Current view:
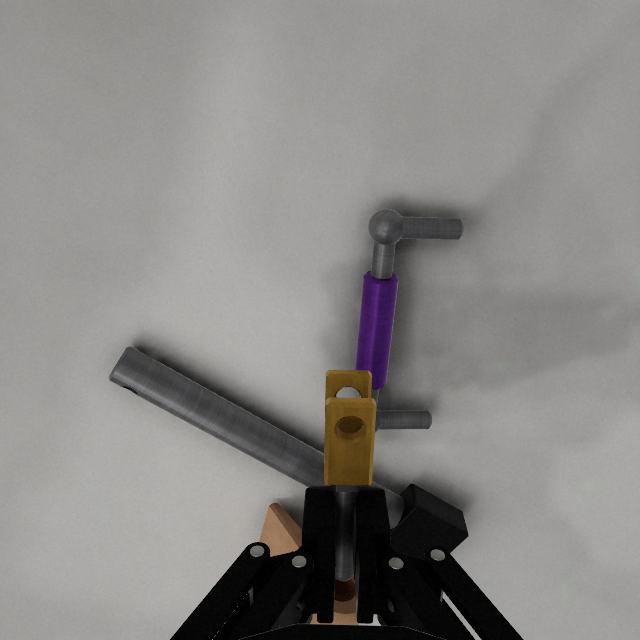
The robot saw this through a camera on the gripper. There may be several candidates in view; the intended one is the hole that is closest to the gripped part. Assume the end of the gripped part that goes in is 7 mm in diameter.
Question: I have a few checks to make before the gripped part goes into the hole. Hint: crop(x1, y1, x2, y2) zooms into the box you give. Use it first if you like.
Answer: crop(250, 460, 430, 640)
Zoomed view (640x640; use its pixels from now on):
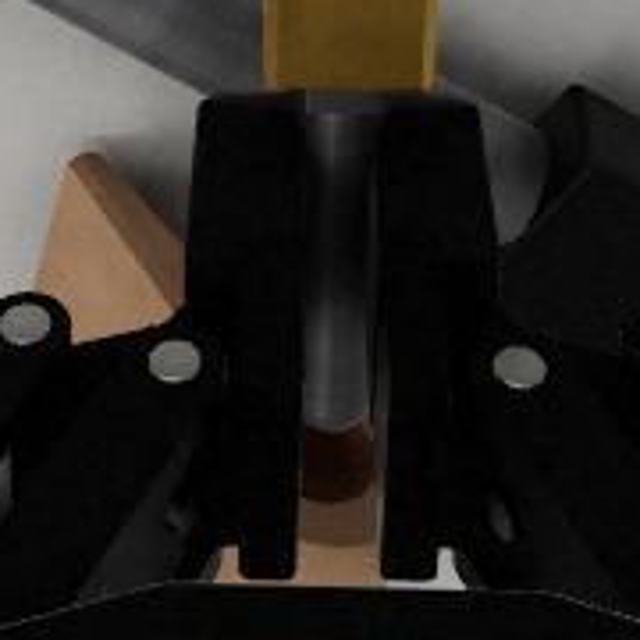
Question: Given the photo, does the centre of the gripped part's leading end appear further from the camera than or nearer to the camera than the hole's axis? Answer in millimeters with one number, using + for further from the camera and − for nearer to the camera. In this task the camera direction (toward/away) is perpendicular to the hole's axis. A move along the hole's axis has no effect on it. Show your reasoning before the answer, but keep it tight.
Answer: Leading end at (329,417), hole at (318,449)
Gap along the axis ≈ 14.9 mm
Pushed straight in, it lands at (284,539)
Its miss has a component of 95.6 px nearer to the camera
Scale that way ≈ 9.4 px/mm
Offset = 95.6 / 9.4 = 10.2 mm
Final answer: -10.2
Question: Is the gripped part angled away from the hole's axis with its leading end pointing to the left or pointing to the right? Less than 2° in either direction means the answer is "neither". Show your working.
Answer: Leading end at (329,417)
30 mm back along its center line: (340,115)
If it were straight, that would be at (431,144)
The difference has a component of 95.5 px to the left
At about 13.42 px/mm, that's 95.5 / 13.42 = 7.1 mm
Its tail end leans asin(7.1 / 30) = 14° that way, so its leading end points to the right
Final answer: Right
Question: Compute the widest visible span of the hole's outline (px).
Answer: 125 px
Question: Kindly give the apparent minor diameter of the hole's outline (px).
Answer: 96 px
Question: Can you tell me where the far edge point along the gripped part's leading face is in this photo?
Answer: (338,392)
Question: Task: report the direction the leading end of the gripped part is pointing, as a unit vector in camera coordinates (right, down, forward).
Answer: [-0.01, 0.92, 0.38]
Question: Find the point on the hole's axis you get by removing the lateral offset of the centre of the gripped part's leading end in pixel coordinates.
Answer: (362,331)
